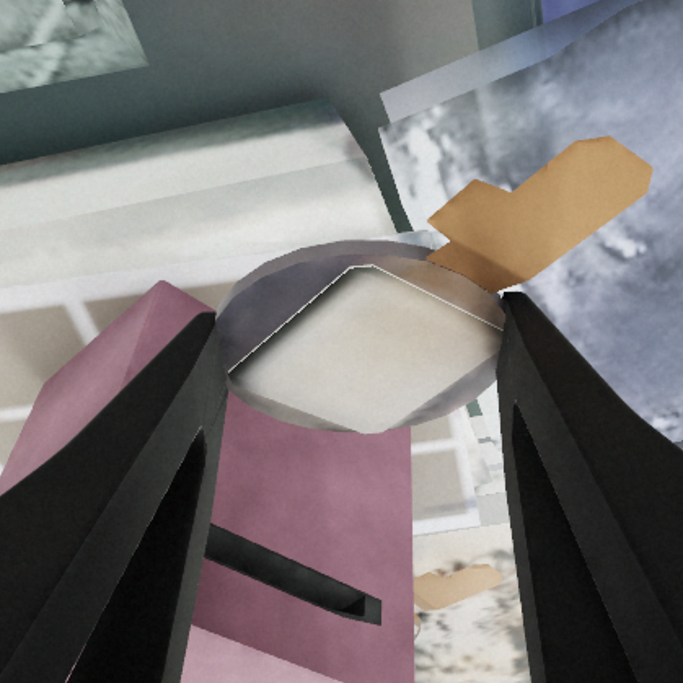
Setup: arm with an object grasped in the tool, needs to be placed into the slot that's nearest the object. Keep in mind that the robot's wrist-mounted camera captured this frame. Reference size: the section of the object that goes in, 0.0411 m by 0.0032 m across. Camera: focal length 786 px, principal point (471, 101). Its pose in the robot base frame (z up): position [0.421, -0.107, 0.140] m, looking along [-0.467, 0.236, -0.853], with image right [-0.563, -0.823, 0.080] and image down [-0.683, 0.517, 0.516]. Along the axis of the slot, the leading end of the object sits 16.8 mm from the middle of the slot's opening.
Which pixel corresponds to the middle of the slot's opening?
(262, 564)

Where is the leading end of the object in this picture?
(283, 414)

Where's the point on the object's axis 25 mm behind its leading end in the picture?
(381, 335)

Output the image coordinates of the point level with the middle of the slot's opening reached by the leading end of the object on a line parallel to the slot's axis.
(213, 466)

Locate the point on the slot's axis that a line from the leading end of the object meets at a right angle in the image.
(337, 514)

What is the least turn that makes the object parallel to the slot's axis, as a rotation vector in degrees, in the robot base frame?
[7, 1, -7]

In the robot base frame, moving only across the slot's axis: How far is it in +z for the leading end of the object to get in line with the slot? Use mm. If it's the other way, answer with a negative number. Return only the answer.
11.2

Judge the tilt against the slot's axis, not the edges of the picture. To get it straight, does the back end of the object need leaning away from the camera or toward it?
Away from the camera

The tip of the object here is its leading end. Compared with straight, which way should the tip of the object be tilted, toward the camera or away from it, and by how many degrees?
Toward the camera, 10°

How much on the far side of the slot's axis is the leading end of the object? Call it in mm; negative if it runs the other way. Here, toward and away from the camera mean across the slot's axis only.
0.5

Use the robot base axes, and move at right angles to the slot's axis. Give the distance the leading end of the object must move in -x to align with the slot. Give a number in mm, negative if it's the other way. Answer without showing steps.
11.7

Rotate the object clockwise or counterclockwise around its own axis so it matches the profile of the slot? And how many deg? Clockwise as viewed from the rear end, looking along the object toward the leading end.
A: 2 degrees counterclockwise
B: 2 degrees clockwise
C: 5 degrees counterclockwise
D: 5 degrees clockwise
D

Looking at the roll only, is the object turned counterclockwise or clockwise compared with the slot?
Counterclockwise

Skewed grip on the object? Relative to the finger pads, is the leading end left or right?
Left

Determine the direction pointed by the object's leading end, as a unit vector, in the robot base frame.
[-0.26, 0.96, -0.12]
